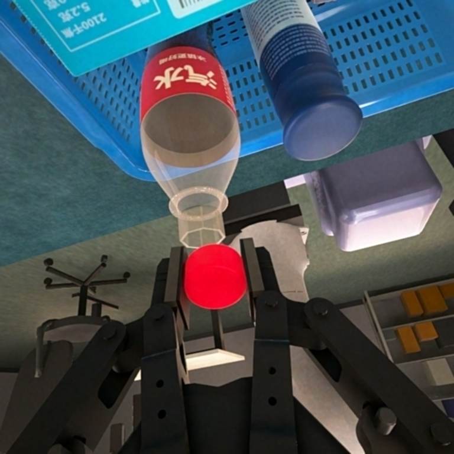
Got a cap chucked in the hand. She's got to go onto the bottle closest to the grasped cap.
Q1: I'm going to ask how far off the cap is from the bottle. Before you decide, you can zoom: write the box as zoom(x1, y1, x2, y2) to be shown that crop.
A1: zoom(150, 210, 260, 320)
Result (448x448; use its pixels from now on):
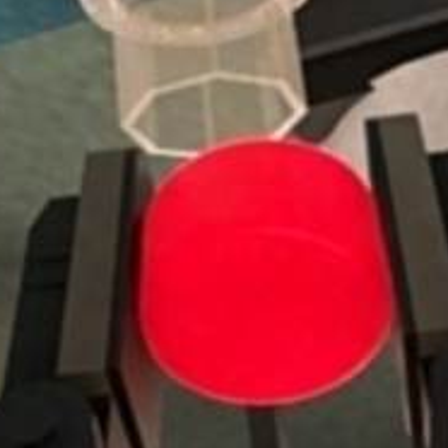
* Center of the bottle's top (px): [214, 118]
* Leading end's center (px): [261, 226]
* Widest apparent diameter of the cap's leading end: 233 px
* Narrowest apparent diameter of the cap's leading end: 178 px
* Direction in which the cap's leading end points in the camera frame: [-0.08, -0.55, 0.83]
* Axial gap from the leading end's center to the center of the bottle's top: 15 mm
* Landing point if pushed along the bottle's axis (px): [248, 123]
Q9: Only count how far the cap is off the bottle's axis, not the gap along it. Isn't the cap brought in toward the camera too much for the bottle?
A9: No
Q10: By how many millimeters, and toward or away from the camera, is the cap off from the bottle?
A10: 3 mm away from the camera.
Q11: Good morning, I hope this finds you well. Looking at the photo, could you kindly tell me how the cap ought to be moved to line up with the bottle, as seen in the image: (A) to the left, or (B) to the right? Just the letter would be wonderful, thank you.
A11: A
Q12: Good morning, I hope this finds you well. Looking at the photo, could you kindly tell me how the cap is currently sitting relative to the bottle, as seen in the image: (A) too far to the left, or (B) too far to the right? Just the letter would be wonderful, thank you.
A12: B
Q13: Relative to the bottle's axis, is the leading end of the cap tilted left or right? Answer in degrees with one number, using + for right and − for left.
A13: 3
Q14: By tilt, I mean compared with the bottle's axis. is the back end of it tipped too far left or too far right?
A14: left
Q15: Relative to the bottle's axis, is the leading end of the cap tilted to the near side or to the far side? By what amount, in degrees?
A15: 27° to the far side
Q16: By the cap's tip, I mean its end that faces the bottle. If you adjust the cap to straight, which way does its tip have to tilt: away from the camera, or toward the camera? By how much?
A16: Toward the camera, 27 degrees
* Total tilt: 27°
